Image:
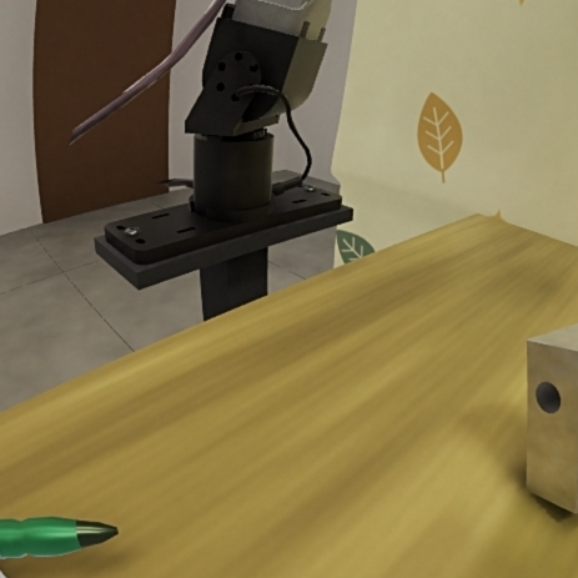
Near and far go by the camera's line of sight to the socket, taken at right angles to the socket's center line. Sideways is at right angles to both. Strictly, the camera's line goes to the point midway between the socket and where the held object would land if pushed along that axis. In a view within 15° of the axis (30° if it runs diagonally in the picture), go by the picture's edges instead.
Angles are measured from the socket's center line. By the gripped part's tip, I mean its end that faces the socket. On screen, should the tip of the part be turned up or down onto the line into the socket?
up

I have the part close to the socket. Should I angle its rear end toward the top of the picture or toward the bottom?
Bottom

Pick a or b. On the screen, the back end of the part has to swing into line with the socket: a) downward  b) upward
a

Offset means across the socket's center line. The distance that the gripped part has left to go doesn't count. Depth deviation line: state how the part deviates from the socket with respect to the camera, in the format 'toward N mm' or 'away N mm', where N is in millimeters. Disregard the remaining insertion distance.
away 4.9 mm

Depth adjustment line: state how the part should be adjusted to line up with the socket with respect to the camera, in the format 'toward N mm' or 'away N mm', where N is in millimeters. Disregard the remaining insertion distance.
toward 4.9 mm
